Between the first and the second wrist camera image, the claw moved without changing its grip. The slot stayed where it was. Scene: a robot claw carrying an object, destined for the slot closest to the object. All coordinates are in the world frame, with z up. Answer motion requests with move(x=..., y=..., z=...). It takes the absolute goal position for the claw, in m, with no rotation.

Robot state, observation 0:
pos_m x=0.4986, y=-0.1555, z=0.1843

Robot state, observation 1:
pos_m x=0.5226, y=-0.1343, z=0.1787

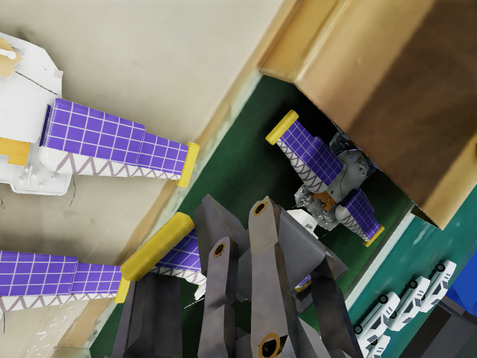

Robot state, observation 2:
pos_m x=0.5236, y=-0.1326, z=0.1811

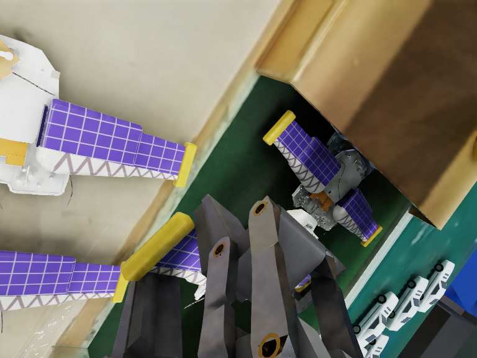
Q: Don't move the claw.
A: move(x=0.5236, y=-0.1326, z=0.1811)

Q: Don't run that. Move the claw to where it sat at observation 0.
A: move(x=0.4986, y=-0.1555, z=0.1843)
